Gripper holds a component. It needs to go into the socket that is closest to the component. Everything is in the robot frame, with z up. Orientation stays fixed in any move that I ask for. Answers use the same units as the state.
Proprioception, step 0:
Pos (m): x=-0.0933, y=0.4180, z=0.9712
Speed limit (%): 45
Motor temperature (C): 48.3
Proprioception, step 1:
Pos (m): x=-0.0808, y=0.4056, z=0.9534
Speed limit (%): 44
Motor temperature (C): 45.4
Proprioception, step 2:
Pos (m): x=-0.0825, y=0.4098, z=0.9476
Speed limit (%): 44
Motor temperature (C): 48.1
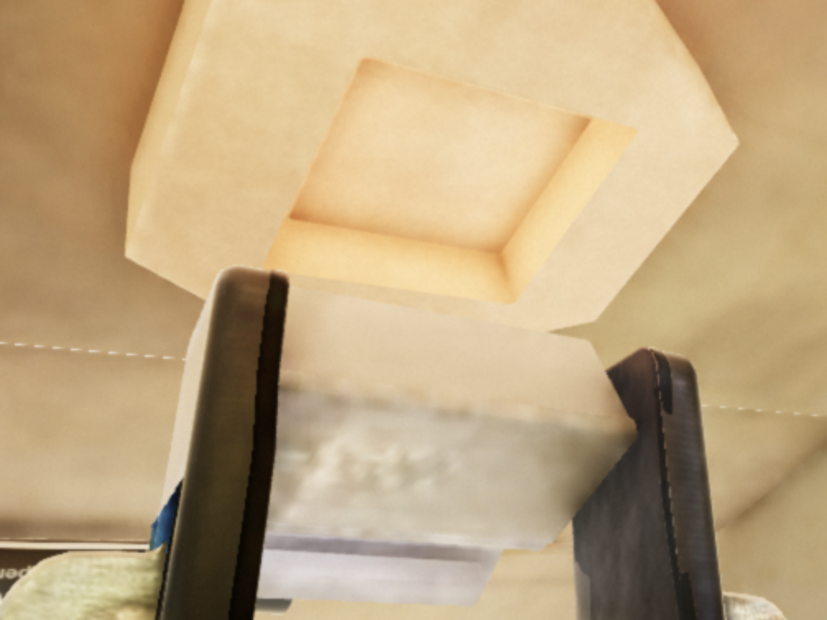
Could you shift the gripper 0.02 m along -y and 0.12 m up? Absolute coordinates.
x=-0.0825, y=0.3898, z=1.0676
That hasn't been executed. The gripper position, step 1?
x=-0.0808, y=0.4056, z=0.9534
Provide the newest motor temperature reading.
48.1 C
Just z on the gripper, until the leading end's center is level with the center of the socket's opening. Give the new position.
x=-0.0825, y=0.4098, z=0.9125
